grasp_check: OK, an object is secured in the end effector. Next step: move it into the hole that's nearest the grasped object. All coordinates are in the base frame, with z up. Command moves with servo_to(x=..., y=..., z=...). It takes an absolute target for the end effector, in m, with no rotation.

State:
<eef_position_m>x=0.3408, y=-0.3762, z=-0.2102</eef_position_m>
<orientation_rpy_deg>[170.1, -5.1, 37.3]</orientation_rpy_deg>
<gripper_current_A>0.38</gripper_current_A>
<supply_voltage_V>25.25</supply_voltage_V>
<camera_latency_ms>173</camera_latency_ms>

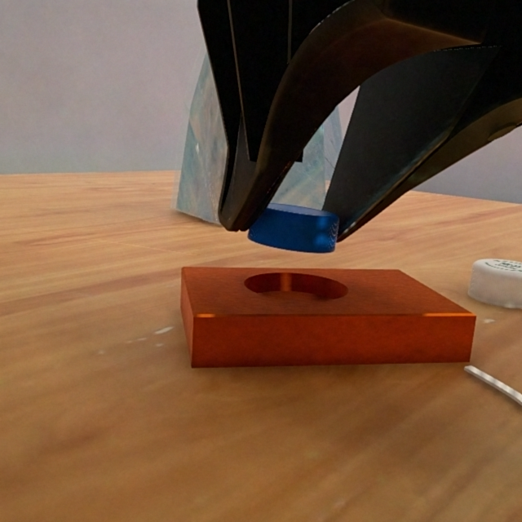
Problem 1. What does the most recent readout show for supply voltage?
25.25 V
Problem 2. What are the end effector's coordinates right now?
x=0.3408, y=-0.3762, z=-0.2102
